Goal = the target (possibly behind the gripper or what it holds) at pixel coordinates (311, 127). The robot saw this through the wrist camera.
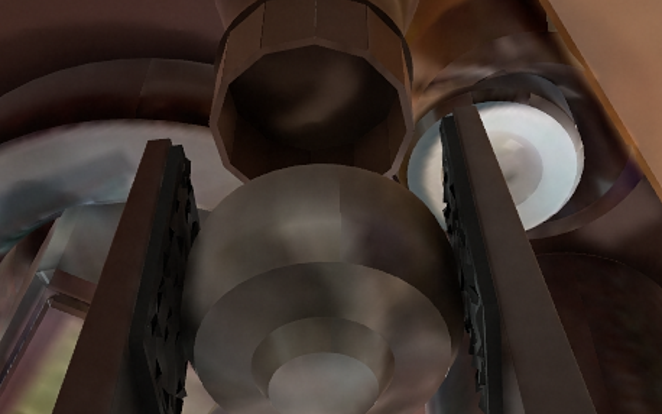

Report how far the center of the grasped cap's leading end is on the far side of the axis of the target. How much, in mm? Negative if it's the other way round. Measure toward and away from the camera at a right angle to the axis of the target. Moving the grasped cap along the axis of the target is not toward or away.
6.2
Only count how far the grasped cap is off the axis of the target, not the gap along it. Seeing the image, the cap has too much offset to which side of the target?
The right
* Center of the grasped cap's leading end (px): (321,264)
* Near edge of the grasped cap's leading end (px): (324,161)
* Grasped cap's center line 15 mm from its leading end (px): (322,333)
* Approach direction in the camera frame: [0.01, -0.58, 0.81]
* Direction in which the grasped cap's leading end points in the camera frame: [-0.02, -0.60, 0.80]
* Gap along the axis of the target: 30.1 mm
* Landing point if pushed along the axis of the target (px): (322,156)
